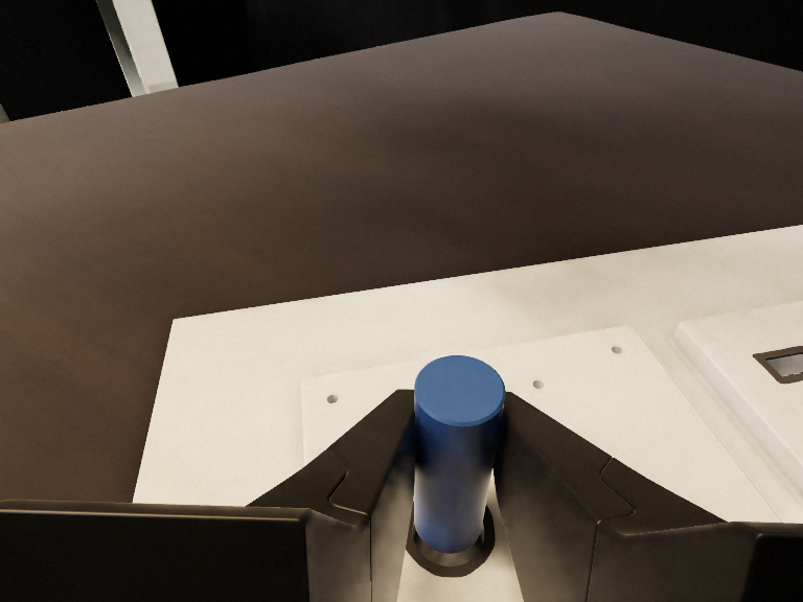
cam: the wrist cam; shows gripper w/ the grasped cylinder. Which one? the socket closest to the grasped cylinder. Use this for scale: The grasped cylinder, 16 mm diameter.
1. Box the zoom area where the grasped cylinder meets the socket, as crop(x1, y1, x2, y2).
crop(360, 292, 670, 602)
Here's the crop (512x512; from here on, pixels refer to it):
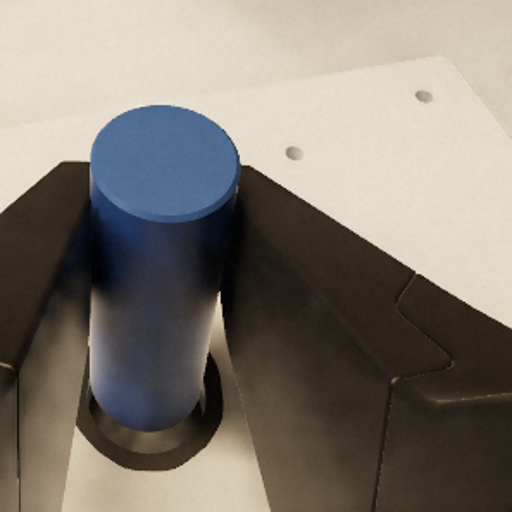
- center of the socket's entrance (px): (146, 391)
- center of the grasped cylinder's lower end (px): (145, 376)
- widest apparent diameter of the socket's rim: 122 px
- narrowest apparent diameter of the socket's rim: 115 px
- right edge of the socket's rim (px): (206, 396)
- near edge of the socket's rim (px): (144, 454)
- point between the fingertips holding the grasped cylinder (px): (141, 202)
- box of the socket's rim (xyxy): [86, 336, 206, 453]
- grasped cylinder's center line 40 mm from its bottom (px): (160, 208)
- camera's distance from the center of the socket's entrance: 13.5 cm
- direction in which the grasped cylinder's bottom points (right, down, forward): [0.02, 0.76, 0.66]
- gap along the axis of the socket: 1 mm
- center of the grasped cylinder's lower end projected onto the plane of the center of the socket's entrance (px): (145, 380)
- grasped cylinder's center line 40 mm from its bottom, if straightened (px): (150, 208)

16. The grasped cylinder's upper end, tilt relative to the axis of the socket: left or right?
right

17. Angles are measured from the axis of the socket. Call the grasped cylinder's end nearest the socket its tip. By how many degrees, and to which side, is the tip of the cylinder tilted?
2° to the left

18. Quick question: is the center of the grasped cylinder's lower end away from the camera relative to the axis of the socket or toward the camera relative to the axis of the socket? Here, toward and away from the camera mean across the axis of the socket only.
away

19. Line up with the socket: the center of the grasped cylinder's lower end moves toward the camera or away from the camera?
toward
